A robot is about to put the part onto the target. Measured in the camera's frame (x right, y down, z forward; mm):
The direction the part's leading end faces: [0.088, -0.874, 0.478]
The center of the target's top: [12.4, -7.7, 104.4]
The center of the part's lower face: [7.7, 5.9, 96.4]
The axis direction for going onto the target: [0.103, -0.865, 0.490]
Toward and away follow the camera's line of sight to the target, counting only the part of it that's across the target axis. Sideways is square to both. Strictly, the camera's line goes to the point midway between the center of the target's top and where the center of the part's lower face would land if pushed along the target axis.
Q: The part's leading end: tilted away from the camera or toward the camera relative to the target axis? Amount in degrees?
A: Toward, 1°
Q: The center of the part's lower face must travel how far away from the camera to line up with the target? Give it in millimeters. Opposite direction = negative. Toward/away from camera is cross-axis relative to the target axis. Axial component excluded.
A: +0.5
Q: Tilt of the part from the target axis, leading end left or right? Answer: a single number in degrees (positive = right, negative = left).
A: -1
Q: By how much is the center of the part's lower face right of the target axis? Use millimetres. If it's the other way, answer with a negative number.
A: -3.0
